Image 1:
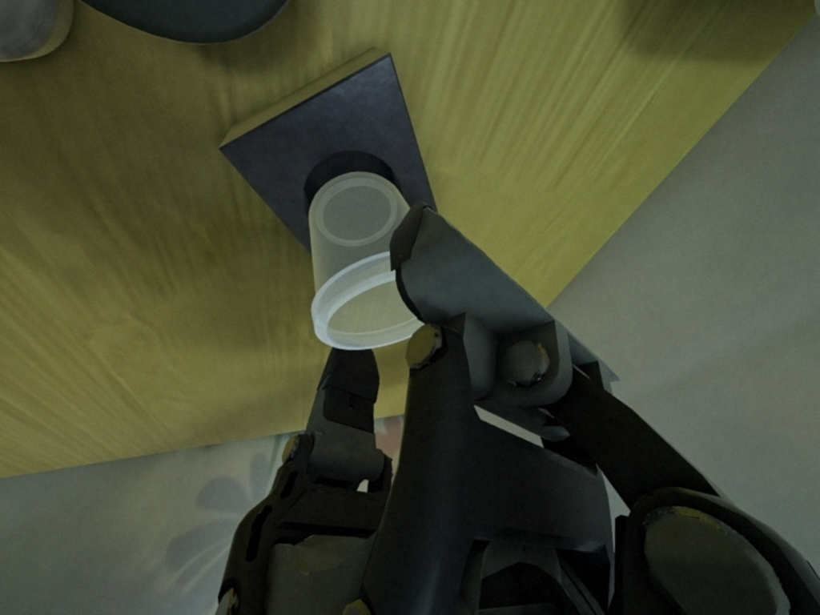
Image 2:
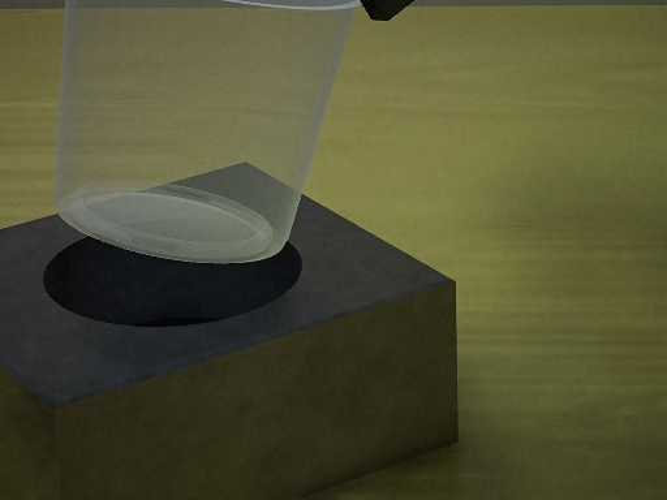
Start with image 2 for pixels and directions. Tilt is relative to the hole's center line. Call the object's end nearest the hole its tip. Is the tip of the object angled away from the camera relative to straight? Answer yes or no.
no

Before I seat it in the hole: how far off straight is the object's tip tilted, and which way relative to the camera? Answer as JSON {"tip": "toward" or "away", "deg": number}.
{"tip": "toward", "deg": 6}

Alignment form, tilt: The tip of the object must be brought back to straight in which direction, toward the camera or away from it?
The tip must be brought back 6° away from the camera.

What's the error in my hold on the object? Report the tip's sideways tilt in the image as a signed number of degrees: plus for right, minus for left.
-13°

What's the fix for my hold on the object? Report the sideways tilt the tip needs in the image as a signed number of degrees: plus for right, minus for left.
13°

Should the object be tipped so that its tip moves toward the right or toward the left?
Its tip should move toward the right.
